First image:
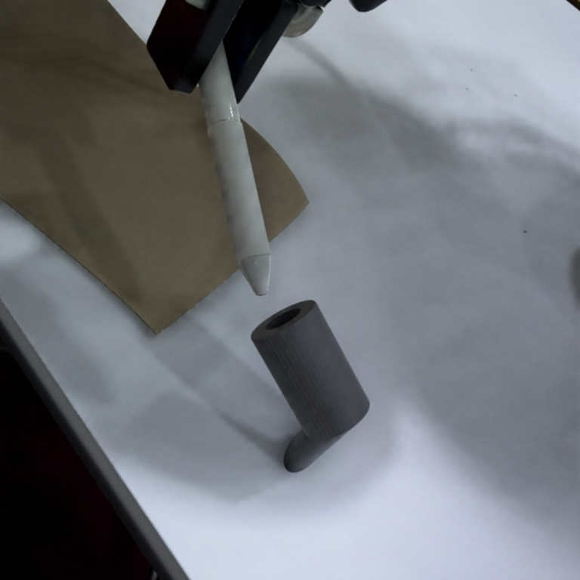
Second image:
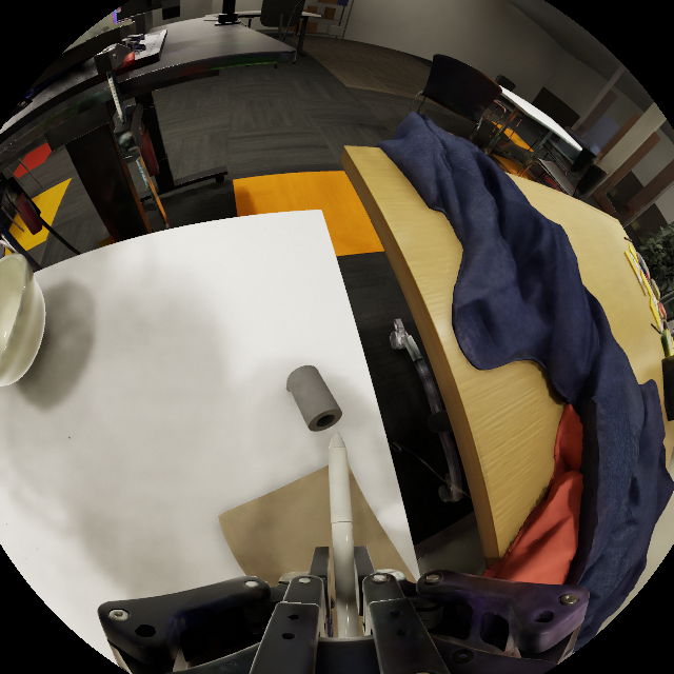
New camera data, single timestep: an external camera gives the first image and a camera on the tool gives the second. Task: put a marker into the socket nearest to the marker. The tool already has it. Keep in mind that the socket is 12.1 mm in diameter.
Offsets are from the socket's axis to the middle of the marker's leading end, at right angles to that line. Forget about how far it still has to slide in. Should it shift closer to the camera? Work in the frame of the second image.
Yes
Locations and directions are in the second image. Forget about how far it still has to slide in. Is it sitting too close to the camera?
No
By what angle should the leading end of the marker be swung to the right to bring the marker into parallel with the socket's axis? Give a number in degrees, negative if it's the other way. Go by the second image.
-23
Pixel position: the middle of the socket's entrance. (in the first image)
(282, 319)
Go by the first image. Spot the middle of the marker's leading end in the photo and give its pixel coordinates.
(261, 295)
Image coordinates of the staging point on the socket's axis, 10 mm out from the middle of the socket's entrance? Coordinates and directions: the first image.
(266, 290)
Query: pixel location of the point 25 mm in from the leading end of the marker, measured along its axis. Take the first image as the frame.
(243, 213)
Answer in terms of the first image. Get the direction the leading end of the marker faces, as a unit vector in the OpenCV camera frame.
[0.22, 0.97, -0.08]
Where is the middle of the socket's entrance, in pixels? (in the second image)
(325, 420)
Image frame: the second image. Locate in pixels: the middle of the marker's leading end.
(336, 432)
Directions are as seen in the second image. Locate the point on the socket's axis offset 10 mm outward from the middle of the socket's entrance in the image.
(333, 434)
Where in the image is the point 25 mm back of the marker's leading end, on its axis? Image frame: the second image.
(338, 474)
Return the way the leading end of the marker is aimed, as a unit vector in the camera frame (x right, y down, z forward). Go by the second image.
[-0.05, -0.71, 0.71]
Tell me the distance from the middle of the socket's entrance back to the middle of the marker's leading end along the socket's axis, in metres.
0.0097 m
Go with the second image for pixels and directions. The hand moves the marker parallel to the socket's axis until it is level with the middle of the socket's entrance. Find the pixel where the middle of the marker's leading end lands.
(329, 419)
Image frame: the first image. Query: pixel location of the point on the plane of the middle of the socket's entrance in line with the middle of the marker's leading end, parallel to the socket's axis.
(277, 323)
